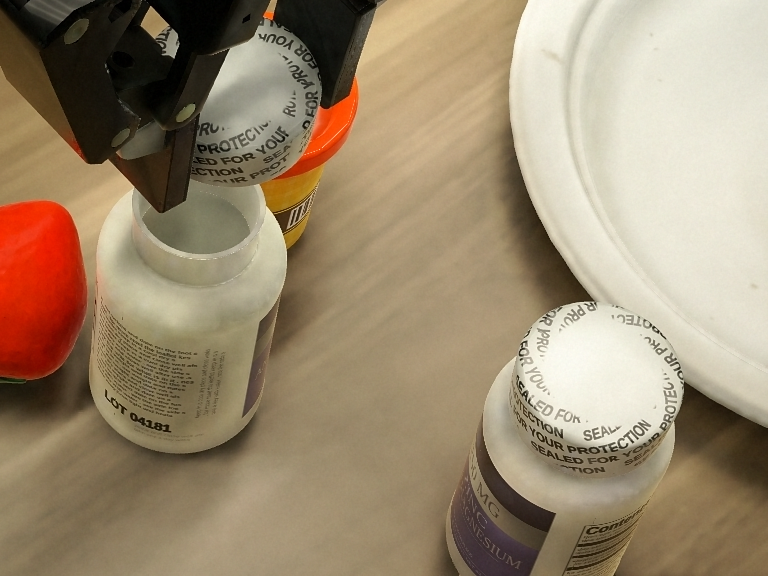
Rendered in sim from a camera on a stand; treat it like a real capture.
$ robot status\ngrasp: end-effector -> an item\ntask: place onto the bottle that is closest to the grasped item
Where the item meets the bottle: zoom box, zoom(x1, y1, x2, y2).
zoom(40, 30, 380, 370)
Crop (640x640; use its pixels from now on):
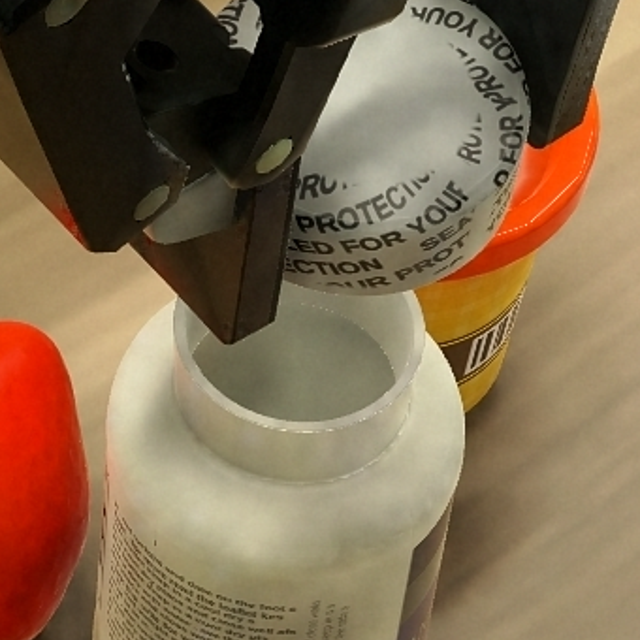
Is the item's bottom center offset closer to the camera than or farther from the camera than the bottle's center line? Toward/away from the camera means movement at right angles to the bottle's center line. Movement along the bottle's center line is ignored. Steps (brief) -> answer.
Bottom at (352, 170), bottle at (299, 326)
Gap along the axis ≈ 31.2 mm
Pushed straight on, it lands at (330, 320)
Its miss has a component of 10.2 px farther from the camera
Scale that way ≈ 6.52 px/mm
Offset = 10.2 / 6.52 = 1.6 mm
So: farther
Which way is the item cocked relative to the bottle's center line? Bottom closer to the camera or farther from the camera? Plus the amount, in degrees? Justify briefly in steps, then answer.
If it were straight, the item would be seen about 37° from end-on
It's seen about 36° from end-on
Its tail end leans 37 - 36 = 1° closer to the camera, so its bottom points farther from the camera
So: farther, 1 degree
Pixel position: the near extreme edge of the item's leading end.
(334, 302)
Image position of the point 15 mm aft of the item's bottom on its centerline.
(363, 95)
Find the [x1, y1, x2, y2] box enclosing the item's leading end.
[192, 42, 510, 303]
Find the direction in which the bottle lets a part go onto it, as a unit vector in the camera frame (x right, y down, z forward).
[-0.14, 0.54, 0.83]
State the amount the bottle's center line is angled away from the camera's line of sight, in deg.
35 degrees
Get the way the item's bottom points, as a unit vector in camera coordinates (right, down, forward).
[-0.14, 0.52, 0.84]
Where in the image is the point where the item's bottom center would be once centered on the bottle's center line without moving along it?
(320, 176)
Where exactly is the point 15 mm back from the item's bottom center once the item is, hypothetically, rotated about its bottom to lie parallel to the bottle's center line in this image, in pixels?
(363, 93)
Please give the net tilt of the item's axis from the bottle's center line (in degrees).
2 degrees
